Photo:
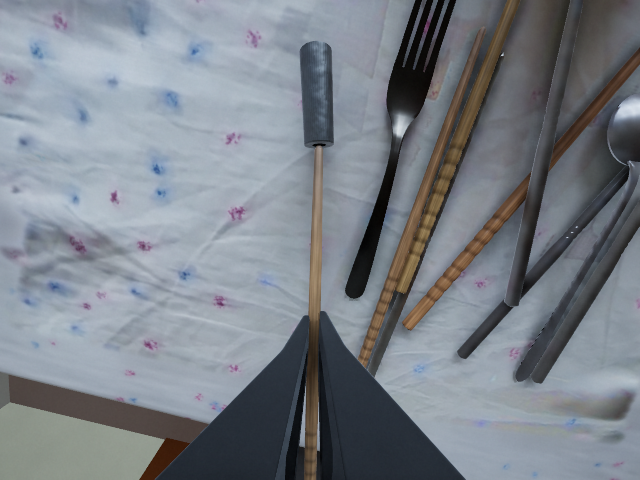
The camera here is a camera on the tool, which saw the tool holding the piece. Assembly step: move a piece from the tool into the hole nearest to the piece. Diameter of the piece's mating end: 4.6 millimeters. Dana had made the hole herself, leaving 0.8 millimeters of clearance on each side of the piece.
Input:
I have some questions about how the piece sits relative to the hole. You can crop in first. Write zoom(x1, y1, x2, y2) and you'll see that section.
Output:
zoom(280, 120, 380, 220)
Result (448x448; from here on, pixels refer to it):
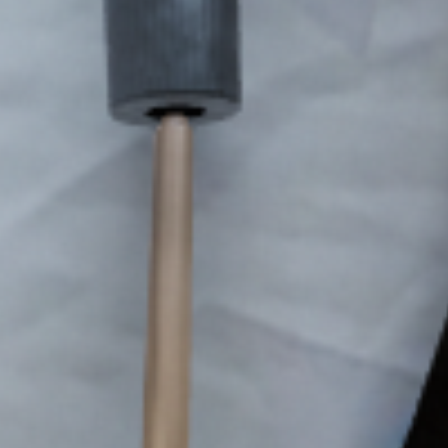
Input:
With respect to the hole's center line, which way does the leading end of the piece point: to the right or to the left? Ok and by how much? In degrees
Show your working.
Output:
Leading end at (174, 118)
30 mm back along its center line: (166, 424)
If it were straight, that would be at (185, 422)
The difference has a component of 18.8 px to the left
At about 9.5 px/mm, that's 18.8 / 9.5 = 2.0 mm
Its tail end leans asin(2.0 / 30) = 4° that way, so its leading end points to the right
So: 4 degrees right
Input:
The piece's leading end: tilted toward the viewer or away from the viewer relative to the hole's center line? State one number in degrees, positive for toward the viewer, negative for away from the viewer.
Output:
-4
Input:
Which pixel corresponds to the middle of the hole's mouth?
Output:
(175, 112)
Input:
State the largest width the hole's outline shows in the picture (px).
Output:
61
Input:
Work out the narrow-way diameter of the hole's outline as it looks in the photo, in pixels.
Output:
15
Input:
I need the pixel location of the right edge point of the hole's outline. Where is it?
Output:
(206, 111)
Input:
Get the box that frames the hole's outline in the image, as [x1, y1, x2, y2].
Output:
[144, 105, 205, 119]
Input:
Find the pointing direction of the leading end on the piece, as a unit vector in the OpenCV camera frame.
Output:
[0.03, -0.99, -0.16]
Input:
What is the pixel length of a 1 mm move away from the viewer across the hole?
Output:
2.3
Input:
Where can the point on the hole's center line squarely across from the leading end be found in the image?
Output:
(175, 127)
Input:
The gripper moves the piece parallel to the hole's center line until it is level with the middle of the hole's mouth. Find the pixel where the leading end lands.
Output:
(173, 102)
